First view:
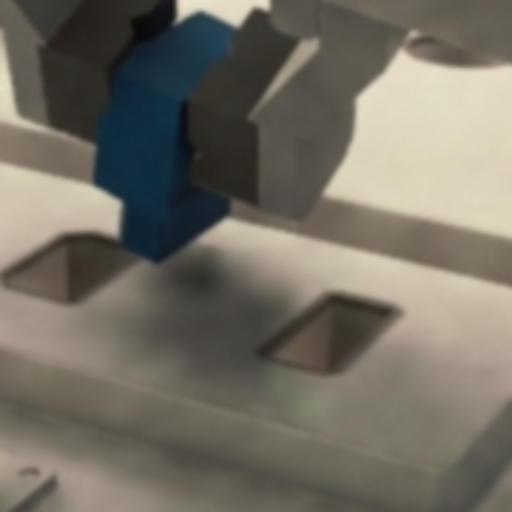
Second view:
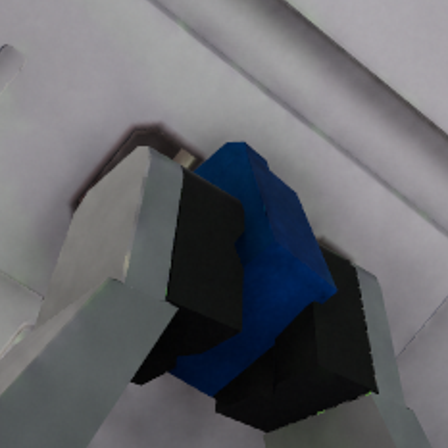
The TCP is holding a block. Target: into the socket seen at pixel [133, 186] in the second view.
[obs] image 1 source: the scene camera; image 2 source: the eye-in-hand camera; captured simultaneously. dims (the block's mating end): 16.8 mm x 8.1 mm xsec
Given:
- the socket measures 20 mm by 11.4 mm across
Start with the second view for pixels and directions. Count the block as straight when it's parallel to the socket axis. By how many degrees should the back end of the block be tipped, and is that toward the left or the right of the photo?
2°, toward the left.
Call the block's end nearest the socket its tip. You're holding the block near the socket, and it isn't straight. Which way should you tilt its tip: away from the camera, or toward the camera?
away
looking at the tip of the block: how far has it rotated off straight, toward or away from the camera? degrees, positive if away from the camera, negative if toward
-11°
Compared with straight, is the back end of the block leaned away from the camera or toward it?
Away from the camera
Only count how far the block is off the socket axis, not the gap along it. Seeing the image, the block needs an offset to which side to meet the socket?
The left
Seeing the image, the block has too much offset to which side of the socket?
The right
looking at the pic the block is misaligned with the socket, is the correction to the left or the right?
to the left
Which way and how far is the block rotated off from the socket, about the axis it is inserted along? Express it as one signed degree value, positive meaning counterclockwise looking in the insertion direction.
-7°
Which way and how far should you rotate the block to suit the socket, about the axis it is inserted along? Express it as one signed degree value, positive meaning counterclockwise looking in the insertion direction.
+7°
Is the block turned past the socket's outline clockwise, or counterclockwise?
clockwise
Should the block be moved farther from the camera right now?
Yes
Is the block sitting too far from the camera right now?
No
